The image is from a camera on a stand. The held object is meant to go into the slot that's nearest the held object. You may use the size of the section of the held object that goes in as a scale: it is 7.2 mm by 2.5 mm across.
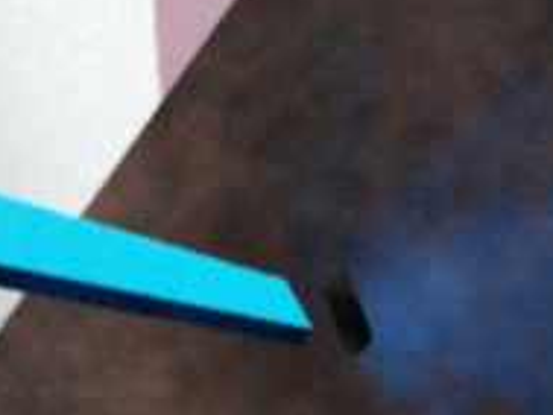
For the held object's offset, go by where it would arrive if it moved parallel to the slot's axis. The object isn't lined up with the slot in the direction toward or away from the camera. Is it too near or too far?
Too far
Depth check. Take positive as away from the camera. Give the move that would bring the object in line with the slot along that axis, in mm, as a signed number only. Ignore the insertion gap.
-3.1
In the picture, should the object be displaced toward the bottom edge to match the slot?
No
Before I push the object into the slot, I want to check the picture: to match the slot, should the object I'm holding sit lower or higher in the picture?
higher
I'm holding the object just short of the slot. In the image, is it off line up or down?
down
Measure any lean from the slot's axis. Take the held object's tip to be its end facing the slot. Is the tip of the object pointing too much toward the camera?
No
